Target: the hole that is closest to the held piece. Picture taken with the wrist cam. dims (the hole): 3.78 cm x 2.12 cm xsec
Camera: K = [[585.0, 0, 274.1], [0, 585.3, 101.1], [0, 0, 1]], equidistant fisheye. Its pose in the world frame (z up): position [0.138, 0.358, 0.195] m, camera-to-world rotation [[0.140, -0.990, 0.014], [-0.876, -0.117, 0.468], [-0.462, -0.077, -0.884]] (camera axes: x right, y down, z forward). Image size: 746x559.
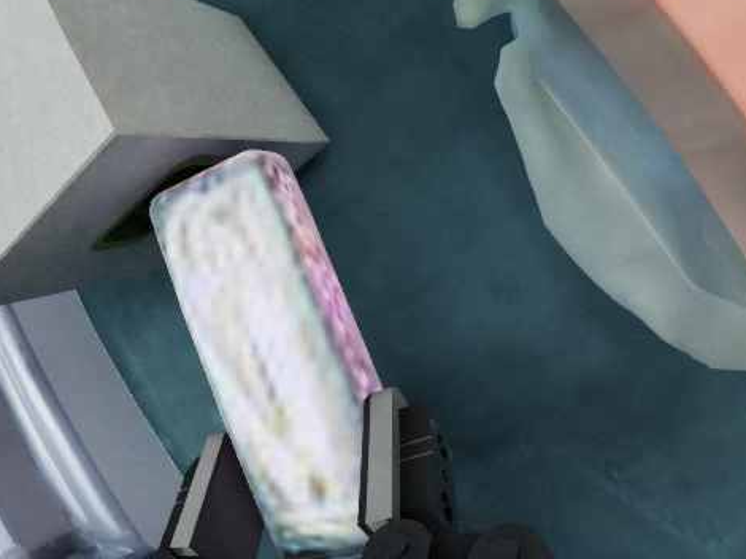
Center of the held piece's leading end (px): [212, 172]
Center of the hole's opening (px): [160, 205]
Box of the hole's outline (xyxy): [96, 164, 225, 244]
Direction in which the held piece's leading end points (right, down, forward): [-0.36, -0.89, 0.28]
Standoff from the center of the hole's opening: 5.4 mm
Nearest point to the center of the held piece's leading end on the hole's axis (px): [169, 221]
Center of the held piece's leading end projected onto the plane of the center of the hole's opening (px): [202, 155]

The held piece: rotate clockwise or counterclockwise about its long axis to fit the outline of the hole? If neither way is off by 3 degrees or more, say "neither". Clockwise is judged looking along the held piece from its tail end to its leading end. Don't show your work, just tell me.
Counterclockwise

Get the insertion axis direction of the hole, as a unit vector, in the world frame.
[0.69, 0.73, 0.00]

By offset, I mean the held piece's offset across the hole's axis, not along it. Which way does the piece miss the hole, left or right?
right

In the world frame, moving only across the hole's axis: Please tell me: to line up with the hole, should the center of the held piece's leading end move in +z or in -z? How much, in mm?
6.0 mm -z

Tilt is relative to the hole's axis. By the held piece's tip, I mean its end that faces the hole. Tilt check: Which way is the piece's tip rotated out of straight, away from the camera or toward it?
The tip is rotated 6.4° toward the camera.

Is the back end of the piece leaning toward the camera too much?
No

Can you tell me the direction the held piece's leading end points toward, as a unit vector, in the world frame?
[0.83, 0.55, -0.02]

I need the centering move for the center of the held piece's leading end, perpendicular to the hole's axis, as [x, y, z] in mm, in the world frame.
[-16.9, 15.9, -6.0]

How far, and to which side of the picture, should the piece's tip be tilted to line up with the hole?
11.6° to the left

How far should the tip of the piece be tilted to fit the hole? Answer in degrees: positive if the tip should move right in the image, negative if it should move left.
-11.6°

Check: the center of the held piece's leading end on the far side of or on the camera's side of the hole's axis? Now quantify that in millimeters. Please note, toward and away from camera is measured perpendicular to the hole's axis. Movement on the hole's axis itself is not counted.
17.4 mm to the camera's side

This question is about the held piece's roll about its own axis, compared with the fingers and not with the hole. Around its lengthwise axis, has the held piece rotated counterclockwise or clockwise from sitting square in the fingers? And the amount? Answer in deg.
0.1 degrees clockwise
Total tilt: 13.2 degrees
